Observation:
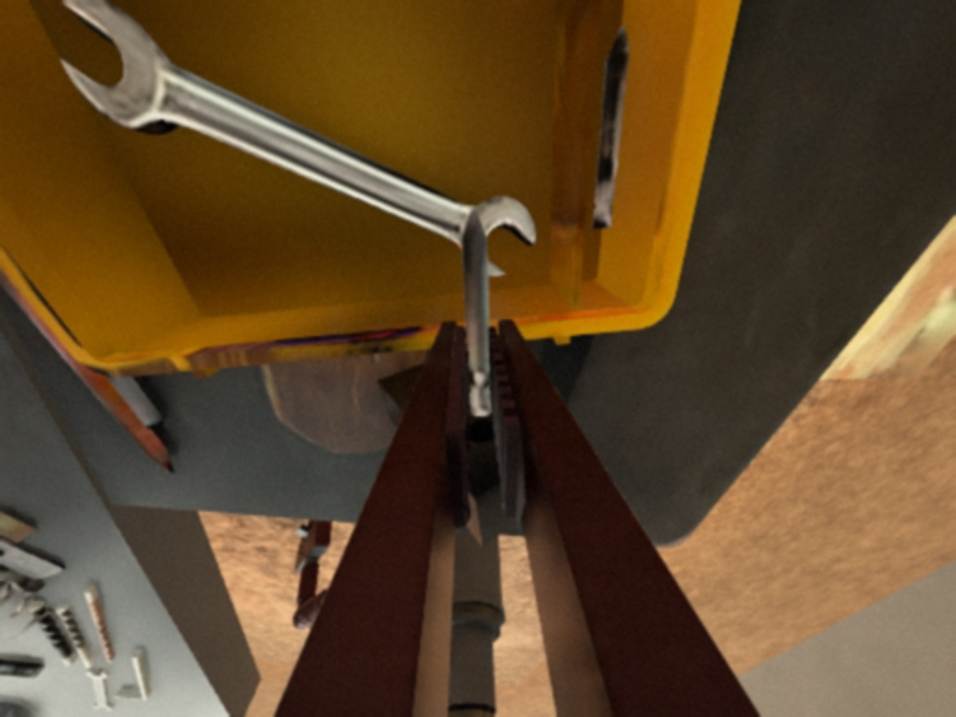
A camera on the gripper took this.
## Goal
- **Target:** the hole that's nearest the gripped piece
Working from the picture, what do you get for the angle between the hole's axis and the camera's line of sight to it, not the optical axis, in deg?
49°
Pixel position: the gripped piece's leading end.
x=480, y=412
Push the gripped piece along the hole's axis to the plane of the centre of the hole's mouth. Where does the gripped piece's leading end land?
x=483, y=431
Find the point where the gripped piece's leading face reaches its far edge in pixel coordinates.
x=480, y=407
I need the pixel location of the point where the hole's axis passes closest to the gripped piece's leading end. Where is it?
x=478, y=412
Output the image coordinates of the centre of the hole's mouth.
x=480, y=431
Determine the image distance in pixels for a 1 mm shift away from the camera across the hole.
2.2
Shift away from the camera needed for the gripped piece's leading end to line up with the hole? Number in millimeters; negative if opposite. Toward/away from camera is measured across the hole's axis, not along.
0
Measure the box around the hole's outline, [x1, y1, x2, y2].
[464, 420, 497, 442]
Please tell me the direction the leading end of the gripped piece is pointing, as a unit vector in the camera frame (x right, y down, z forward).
[0.04, 0.96, 0.27]
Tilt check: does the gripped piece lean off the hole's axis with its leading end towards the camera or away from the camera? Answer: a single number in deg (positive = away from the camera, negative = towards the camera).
-11
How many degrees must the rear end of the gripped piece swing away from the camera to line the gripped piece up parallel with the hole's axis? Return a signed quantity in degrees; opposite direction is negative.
-11
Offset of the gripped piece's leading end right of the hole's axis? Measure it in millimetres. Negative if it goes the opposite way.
1
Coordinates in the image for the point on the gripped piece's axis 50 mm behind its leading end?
x=474, y=225
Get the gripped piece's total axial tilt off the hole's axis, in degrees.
12°
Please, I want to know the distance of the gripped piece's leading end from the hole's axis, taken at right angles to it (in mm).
1 mm
